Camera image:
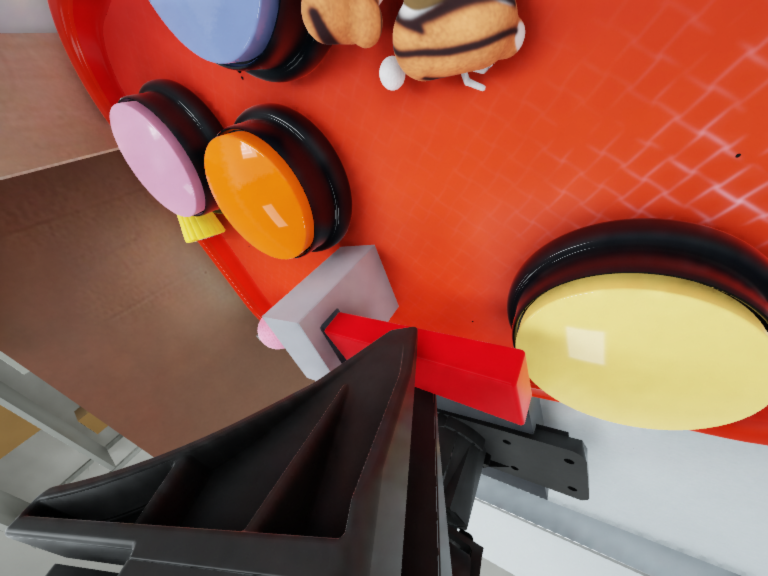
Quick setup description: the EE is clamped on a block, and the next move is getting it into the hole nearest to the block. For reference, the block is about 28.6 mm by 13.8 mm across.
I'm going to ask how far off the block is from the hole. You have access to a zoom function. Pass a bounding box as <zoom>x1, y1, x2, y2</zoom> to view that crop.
<zoom>230, 170, 540, 480</zoom>
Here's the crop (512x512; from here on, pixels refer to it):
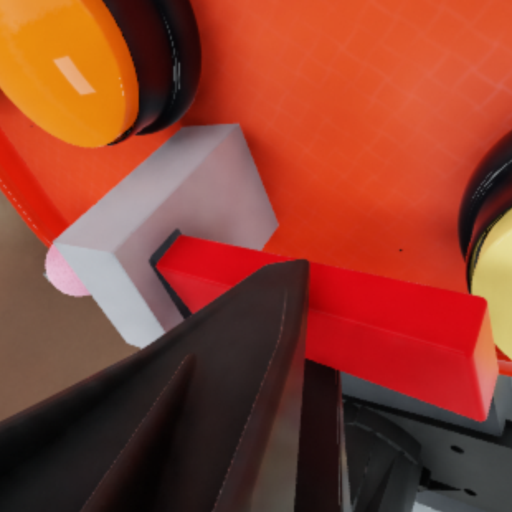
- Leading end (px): (187, 277)
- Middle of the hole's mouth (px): (182, 276)
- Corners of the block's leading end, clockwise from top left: (179, 232), (218, 287), (195, 319), (152, 265)
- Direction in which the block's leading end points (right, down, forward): [-0.77, -0.09, 0.63]
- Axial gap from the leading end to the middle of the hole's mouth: 1.6 mm
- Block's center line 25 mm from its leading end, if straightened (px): (249, 289)
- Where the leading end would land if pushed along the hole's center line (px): (184, 276)
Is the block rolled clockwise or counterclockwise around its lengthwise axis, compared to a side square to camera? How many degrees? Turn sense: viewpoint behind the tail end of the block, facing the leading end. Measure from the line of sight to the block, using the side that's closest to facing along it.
27° clockwise
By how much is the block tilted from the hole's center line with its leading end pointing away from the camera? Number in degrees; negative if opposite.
3
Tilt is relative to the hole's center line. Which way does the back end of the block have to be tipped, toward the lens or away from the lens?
Away from the lens
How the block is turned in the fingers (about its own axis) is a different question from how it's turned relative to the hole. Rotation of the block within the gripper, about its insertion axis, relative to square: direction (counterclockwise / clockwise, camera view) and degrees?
counterclockwise, 7°
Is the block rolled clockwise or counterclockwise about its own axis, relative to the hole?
Counterclockwise
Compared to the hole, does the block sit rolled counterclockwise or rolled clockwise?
Counterclockwise
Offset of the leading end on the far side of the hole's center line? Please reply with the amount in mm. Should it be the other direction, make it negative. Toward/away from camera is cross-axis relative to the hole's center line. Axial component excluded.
0.7
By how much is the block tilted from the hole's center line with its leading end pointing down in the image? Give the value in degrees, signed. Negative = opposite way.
-3
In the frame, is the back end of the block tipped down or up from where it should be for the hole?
down
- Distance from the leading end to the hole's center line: 0.7 mm
